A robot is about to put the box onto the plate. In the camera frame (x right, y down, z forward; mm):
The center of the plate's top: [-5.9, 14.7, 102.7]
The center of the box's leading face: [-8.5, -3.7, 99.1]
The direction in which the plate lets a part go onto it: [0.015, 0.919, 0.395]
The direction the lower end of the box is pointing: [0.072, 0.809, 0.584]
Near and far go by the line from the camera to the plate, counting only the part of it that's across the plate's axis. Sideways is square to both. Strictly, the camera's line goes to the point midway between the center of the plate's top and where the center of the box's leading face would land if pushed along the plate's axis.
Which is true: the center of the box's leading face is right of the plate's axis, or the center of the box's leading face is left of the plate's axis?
left
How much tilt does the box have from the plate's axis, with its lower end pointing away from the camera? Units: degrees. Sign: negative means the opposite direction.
12
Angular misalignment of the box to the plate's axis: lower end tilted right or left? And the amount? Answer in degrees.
4° right
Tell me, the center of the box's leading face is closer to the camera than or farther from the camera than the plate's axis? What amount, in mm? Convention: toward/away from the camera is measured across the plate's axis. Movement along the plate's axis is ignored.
4 mm farther
